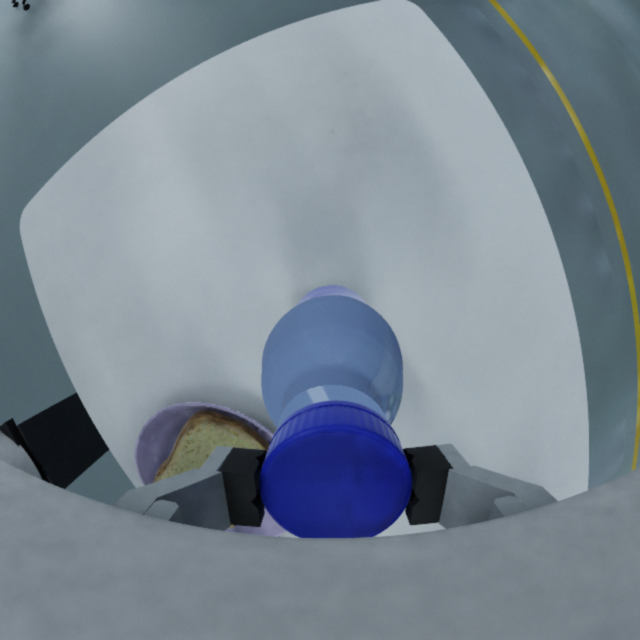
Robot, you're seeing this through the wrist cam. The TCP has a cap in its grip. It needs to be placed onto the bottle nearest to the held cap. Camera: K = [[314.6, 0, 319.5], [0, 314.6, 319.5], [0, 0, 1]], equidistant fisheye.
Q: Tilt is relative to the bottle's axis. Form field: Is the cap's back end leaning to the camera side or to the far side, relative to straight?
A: The back end leans 5° to the camera side.

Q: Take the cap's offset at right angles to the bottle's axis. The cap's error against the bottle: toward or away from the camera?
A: Away

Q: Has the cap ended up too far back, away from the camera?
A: Yes

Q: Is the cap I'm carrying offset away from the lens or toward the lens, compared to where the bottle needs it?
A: It's offset away from the lens.
